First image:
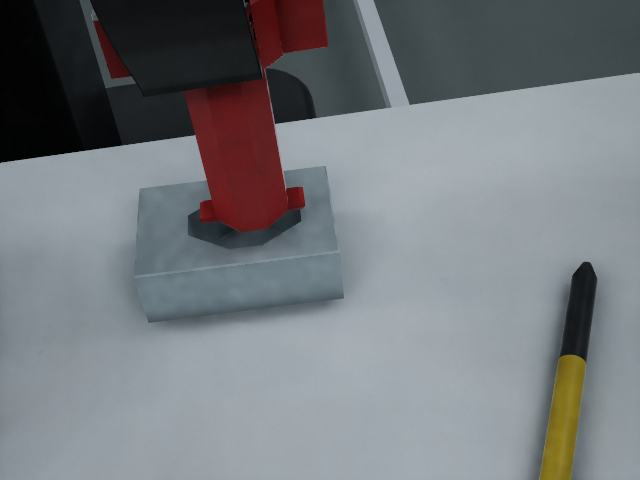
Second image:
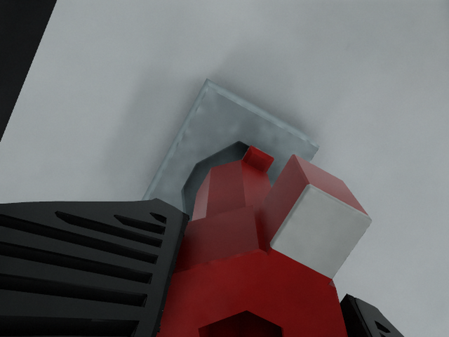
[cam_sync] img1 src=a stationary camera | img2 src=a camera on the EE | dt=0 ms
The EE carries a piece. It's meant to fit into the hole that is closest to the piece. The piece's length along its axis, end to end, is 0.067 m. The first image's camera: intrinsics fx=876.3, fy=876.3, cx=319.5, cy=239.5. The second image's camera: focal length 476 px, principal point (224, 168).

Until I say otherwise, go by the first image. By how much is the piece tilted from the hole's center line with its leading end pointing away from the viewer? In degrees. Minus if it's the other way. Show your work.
If it were straight, the piece would be seen about 47° from end-on
It's seen about 51° from end-on
Its tail end leans 51 - 47 = 4° away from the viewer, so its leading end points toward the viewer
So: -4
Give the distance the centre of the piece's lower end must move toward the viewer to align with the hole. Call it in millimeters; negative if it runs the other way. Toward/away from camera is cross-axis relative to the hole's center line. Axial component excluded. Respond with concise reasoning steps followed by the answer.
The first image: leading end at (253, 210), hole at (244, 218)
The second image: leading end at (235, 193), hole at (223, 194)
Let g be the gap along the axis, d the offset away from the first image's camera, and s the offset to the right in the first image
s ≈ 3.0 mm
In the first image it looks 1.7 mm out along the axis: 0.73 g + 0.69 d - 0.01 s = 1.7
In the second image it looks 0.3 mm out along the axis: 0.35 g - 0.53 d - 0.77 s = 0.3
Solving: g = 4.3 mm, d = -2.1 mm
So: -2.1
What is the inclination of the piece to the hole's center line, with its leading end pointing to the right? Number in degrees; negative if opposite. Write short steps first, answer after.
Leading end at (253, 210)
30 mm back along its center line: (234, 121)
If it were straight, that would be at (238, 125)
The difference has a component of 3.5 px to the left
At about 3.92 px/mm, that's 3.5 / 3.92 = 0.9 mm
Its tail end leans asin(0.9 / 30) = 2° that way, so its leading end points to the right
So: 2
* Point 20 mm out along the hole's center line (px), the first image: (234, 164)
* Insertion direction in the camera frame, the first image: [0.07, 0.70, 0.71]
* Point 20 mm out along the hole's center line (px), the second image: (228, 222)
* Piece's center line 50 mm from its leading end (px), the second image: (240, 288)
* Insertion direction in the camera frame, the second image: [-0.06, -0.29, 0.96]
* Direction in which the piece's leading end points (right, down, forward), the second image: [0.00, -0.29, 0.96]
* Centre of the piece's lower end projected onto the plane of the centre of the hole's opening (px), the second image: (234, 188)
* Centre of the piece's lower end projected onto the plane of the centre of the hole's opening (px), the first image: (255, 221)
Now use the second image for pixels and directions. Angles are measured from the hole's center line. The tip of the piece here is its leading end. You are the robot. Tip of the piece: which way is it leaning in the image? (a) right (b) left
a
